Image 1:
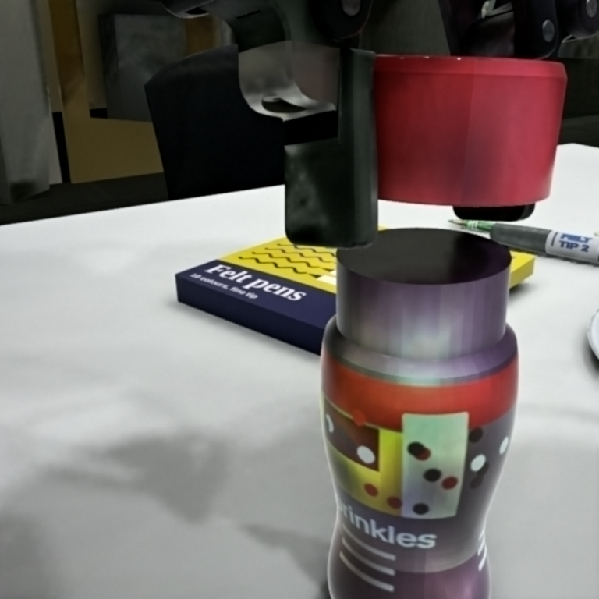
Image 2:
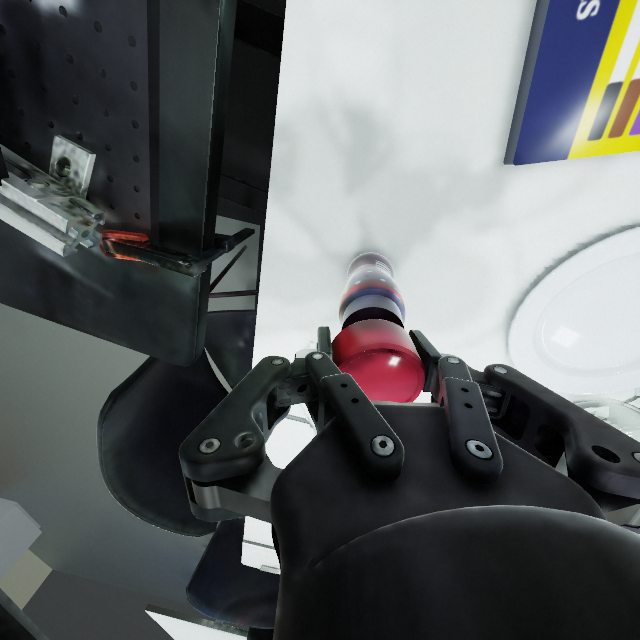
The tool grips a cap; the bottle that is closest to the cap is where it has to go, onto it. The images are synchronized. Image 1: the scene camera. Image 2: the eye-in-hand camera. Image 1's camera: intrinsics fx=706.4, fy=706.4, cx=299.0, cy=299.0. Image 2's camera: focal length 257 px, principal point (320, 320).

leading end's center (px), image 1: (433, 186)
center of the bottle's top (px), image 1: (422, 251)
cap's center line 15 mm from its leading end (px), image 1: (439, 118)
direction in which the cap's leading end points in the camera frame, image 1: [-0.03, 0.95, 0.30]
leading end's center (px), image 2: (370, 354)
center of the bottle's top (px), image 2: (372, 334)
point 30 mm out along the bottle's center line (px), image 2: (374, 364)
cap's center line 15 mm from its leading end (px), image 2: (373, 370)
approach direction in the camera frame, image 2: [0.14, -0.52, 0.85]
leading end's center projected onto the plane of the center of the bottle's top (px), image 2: (369, 338)
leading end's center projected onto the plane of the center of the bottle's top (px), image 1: (429, 256)
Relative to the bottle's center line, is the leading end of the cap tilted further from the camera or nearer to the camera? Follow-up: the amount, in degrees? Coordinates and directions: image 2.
1° further
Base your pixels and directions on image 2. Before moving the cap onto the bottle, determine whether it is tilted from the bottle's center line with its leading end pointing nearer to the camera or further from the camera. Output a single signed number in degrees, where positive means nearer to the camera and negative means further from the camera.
-1
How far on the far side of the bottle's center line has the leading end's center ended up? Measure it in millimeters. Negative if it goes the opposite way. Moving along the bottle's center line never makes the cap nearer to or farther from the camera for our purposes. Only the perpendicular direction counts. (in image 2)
3.2
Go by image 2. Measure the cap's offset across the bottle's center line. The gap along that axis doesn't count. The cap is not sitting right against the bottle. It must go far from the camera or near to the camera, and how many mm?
Near to the camera, by 3.2 mm.
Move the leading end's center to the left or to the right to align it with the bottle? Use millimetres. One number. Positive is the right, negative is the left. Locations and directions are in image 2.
2.1
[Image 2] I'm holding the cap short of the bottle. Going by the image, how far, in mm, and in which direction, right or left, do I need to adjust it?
2.1 mm, right
